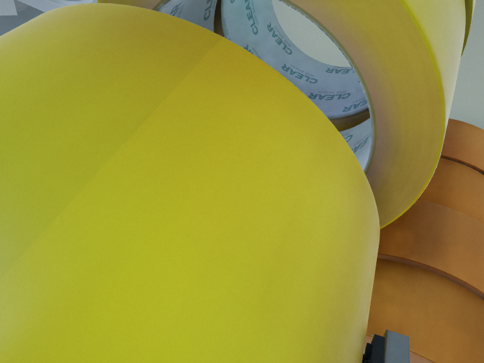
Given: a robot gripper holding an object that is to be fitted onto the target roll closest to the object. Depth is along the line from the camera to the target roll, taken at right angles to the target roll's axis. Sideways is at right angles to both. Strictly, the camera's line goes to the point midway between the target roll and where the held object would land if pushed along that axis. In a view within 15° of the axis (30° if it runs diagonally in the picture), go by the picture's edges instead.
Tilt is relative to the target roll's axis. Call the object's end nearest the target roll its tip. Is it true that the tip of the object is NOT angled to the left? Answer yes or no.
no
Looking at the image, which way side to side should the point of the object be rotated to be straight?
Right
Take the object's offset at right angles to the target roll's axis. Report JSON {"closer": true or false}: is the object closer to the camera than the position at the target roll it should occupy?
{"closer": false}
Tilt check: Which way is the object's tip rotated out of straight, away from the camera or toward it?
The tip is rotated 3° away from the camera.
